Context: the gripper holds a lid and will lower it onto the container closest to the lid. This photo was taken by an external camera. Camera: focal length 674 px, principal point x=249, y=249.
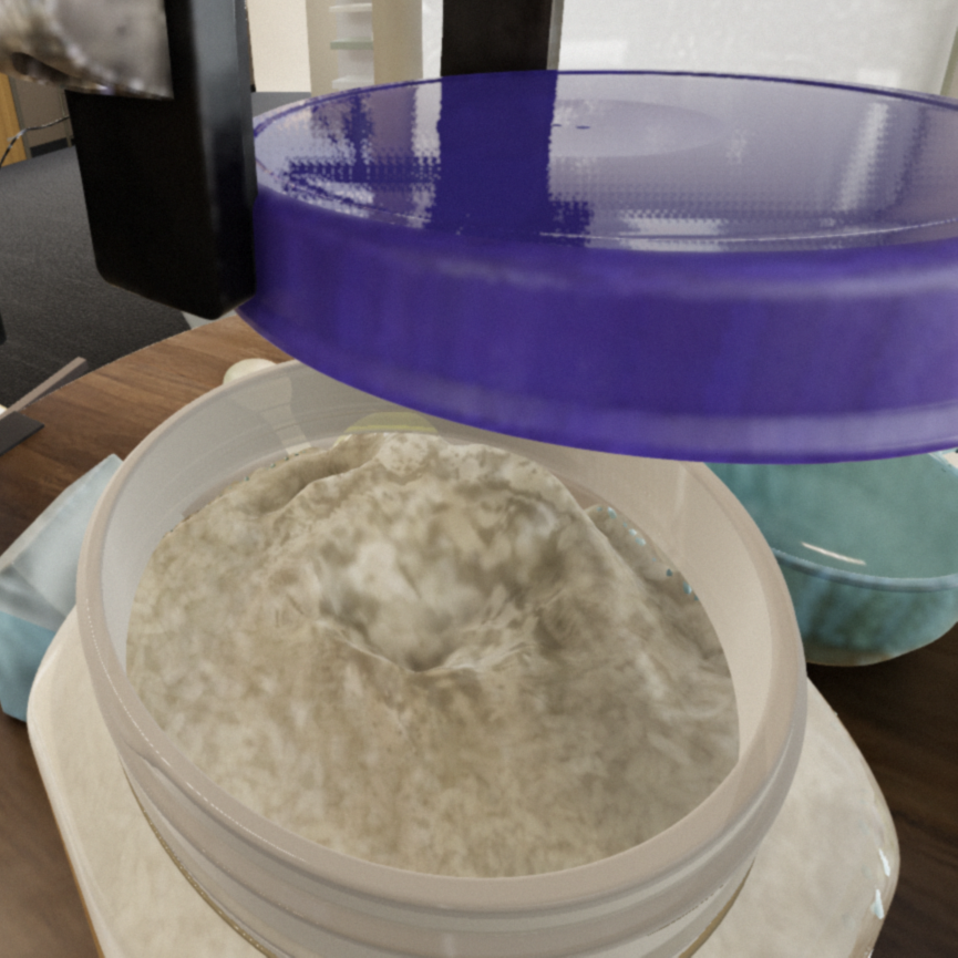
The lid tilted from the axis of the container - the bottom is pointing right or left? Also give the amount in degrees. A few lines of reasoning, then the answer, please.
Bottom at x=559, y=232
10 mm back along its center line: x=566, y=161
If it were straight, that would be at x=565, y=161
The difference has a component of 1.1 px right
At about 8.37 px/mm, that's 1.1 / 8.37 = 0.1 mm
Its rear end leans asin(0.1 / 10) = 1° that way, so its bottom points left
=> 1° left

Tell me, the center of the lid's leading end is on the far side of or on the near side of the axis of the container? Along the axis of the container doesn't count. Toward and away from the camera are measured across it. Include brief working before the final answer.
Bottom at x=559, y=232, container at x=400, y=502
Gap along the axis ≈ 32.0 mm
Pushed straight on, it lands at x=543, y=427
Its miss has a component of 93.4 px to the far side
Scale that way ≈ 4.48 px/mm
Offset = 93.4 / 4.48 = 20.8 mm
=> Far side
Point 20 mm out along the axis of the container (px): x=398, y=376
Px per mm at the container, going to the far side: 5.2
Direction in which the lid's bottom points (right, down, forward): [0.08, 0.92, 0.37]
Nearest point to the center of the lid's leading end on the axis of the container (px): x=397, y=290
